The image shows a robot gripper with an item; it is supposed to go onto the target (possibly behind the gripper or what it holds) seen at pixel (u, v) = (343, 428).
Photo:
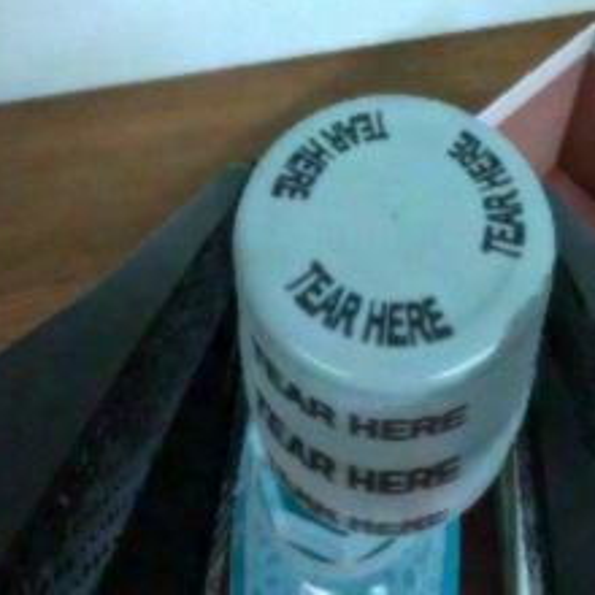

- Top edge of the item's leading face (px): [388, 249]
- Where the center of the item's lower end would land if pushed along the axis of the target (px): [385, 431]
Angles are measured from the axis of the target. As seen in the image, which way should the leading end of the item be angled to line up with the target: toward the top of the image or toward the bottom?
top
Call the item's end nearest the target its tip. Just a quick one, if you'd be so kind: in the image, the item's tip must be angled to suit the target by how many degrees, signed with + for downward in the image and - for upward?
-7.3°
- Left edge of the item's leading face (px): [255, 371]
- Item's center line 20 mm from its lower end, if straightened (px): [388, 308]
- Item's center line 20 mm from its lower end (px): [391, 282]
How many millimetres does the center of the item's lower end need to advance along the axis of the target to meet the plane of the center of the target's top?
Can't tell exactly from nearly end-on: probably 21 to 35 mm. A side view would settle it.
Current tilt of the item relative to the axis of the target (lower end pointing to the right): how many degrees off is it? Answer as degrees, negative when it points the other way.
-0.8
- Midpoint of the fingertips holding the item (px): [392, 204]
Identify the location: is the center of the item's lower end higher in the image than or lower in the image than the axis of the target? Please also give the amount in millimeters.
0.2 mm lower
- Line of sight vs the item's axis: 23.8 deg
